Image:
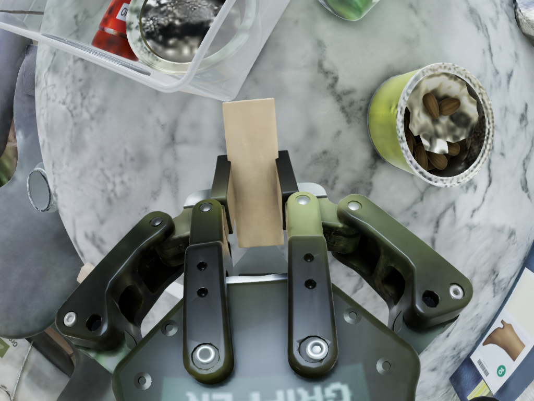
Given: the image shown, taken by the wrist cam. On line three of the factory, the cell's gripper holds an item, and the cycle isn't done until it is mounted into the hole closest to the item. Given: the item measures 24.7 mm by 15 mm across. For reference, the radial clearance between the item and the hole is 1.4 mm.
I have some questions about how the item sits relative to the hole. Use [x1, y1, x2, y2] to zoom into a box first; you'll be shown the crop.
[120, 60, 400, 340]
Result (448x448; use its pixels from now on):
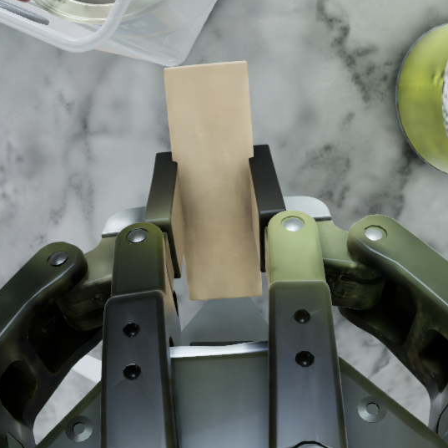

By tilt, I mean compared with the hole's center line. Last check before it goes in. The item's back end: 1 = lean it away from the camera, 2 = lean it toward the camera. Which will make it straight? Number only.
1

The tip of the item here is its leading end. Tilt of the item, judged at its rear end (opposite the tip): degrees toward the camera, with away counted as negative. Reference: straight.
3°

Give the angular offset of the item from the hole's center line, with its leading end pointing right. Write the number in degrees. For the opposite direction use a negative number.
+1

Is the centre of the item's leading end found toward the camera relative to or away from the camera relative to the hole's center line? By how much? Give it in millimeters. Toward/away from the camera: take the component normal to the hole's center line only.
toward, 0.3 mm

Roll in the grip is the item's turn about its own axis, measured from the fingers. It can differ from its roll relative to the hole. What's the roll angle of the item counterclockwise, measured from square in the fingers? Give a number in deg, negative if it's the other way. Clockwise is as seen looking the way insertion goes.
-1

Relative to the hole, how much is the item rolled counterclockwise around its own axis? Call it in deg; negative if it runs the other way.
+3

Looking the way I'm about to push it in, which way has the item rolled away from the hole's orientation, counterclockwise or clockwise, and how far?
Counterclockwise, 3°.

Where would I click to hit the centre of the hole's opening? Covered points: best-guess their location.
[223, 353]

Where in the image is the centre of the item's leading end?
[226, 289]

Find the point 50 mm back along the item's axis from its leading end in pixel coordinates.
[213, 146]

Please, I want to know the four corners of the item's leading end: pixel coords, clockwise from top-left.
[192, 281], [259, 277], [262, 296], [189, 301]

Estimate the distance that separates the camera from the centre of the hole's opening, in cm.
16.9 cm

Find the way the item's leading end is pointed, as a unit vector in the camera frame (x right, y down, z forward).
[0.07, 0.94, 0.33]

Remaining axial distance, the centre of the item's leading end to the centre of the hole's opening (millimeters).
27.0 mm

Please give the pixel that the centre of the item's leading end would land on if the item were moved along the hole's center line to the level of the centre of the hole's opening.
[230, 353]

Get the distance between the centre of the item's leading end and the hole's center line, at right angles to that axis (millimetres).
2.7 mm
